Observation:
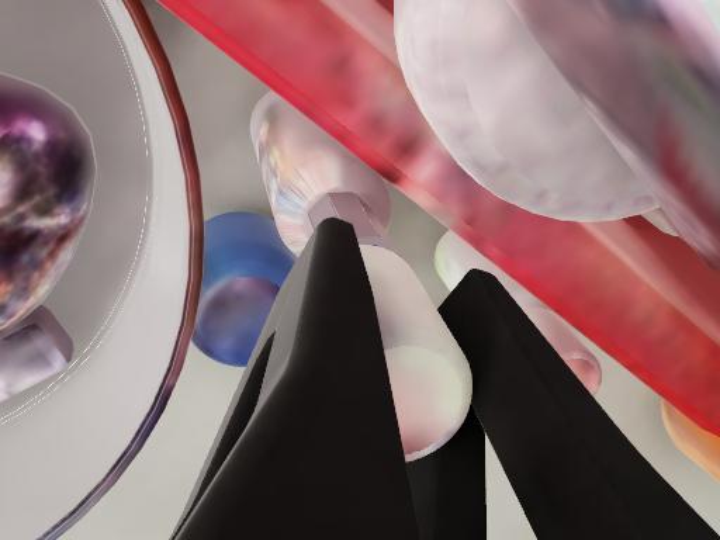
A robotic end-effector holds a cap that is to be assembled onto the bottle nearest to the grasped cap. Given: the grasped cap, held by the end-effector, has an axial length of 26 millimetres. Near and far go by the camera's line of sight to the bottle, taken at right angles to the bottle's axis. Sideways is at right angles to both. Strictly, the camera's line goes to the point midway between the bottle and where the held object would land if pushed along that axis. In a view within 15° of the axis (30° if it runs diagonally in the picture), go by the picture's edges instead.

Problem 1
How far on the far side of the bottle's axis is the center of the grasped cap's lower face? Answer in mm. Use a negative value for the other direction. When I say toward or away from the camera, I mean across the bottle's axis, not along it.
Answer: -6
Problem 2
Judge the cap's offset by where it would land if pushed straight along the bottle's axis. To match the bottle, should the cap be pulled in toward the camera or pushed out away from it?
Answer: Pushed out
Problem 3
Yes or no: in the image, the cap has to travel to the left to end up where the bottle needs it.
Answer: No
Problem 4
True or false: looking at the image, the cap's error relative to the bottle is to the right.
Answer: False
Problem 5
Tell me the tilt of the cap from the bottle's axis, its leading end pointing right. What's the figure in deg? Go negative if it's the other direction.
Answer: 0
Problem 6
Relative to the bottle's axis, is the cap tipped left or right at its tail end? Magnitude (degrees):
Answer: 0°
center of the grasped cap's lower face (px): (356, 299)
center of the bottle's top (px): (363, 272)
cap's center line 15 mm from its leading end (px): (379, 353)
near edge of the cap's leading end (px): (331, 247)
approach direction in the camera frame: [-0.19, -0.39, 0.90]
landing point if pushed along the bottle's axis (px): (333, 245)
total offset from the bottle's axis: 7 mm
